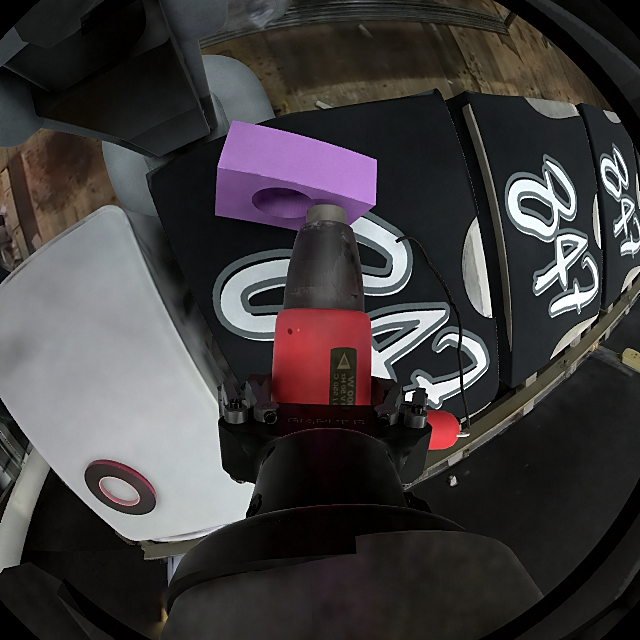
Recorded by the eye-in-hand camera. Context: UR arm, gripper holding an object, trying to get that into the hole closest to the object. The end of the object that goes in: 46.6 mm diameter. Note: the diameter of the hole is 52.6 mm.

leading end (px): [326, 212]
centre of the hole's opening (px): [283, 204]
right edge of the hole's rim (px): [314, 207]
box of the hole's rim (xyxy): [251, 187, 315, 217]
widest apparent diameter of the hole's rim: 64 px
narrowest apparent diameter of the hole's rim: 29 px
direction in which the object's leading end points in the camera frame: [0.03, -1.00, 0.06]
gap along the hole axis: 5 mm
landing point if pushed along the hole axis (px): [327, 206]
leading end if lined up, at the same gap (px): [282, 209]
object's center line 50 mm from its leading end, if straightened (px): [320, 271]

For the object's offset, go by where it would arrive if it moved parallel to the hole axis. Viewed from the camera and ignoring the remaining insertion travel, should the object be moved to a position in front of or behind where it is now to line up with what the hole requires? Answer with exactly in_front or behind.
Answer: behind

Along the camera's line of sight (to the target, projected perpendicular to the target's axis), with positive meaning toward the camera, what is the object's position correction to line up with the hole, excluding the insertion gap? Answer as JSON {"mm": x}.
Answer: {"mm": -5}

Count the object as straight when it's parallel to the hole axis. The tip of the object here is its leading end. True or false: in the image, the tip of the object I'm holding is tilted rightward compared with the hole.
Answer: False

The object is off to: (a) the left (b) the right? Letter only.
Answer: b

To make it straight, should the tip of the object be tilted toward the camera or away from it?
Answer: The tip should be tilted 2° away from the camera.

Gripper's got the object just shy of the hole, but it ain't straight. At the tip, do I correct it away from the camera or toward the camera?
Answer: Away
